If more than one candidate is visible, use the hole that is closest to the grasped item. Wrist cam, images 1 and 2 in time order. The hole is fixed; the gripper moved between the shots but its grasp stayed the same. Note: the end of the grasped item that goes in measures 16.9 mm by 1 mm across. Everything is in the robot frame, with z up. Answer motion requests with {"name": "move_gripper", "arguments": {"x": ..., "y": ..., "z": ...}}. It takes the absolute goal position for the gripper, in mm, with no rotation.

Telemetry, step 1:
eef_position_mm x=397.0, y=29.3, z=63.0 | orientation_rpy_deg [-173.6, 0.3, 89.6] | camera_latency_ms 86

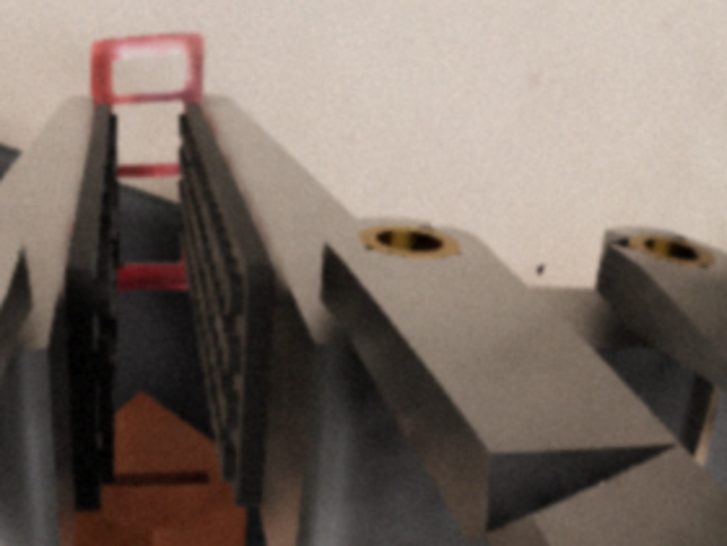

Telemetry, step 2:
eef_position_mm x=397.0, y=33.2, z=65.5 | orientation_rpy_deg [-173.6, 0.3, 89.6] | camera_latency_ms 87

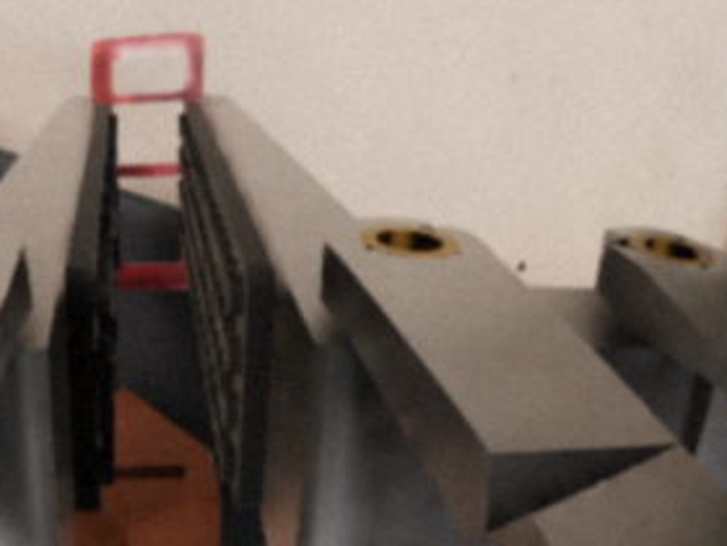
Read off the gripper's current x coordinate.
397.0 mm

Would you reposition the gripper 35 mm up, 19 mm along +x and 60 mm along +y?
{"name": "move_gripper", "arguments": {"x": 416.0, "y": 93.2, "z": 100.5}}
